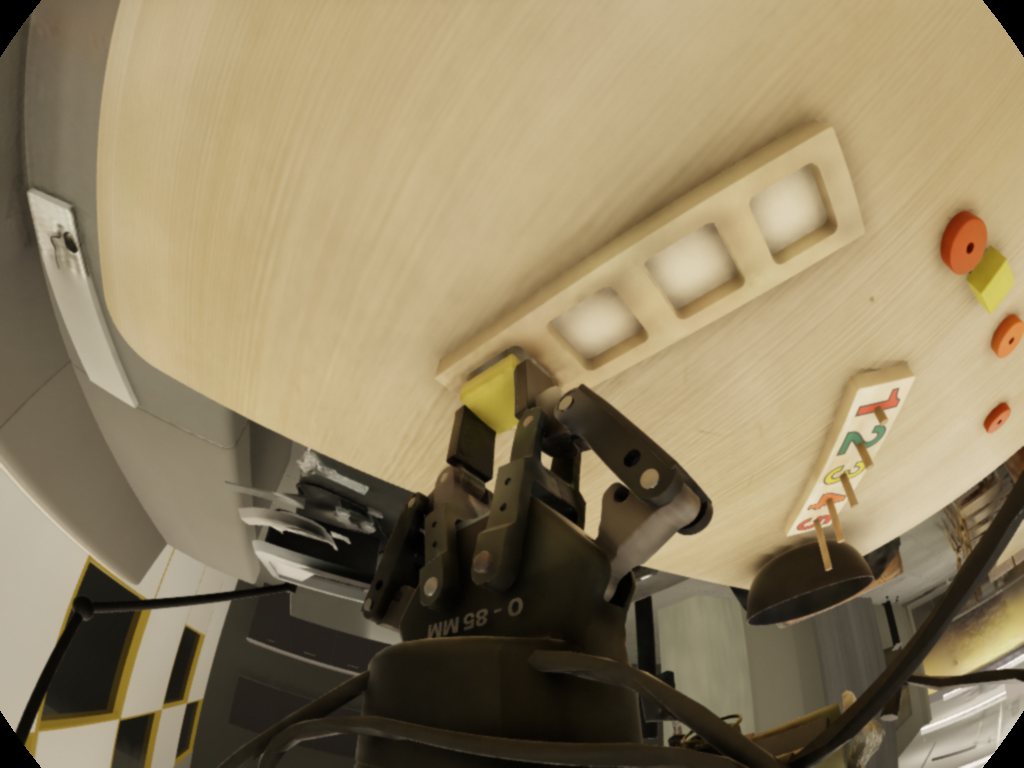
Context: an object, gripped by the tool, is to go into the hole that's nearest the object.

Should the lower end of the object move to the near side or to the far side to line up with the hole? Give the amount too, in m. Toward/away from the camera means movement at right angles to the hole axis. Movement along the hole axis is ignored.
0.0009 m to the far side
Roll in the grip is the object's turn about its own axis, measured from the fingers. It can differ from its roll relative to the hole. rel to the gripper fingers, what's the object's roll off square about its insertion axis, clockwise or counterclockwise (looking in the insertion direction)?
clockwise
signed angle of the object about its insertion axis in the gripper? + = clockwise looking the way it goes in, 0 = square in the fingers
+6°
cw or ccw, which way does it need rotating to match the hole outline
ccw
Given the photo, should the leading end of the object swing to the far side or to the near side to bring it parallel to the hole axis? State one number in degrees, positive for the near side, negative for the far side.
+8
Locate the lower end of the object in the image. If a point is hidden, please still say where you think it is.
(505, 389)
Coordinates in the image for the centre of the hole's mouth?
(513, 382)
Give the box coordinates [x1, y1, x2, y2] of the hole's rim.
[462, 343, 564, 416]
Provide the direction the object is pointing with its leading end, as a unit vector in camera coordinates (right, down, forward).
[0.02, -0.60, 0.80]
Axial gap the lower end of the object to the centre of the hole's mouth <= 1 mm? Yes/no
No
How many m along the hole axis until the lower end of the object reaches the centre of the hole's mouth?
0.0058 m
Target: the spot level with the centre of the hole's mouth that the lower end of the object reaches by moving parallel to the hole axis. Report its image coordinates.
(506, 380)
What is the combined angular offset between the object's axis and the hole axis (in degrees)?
8
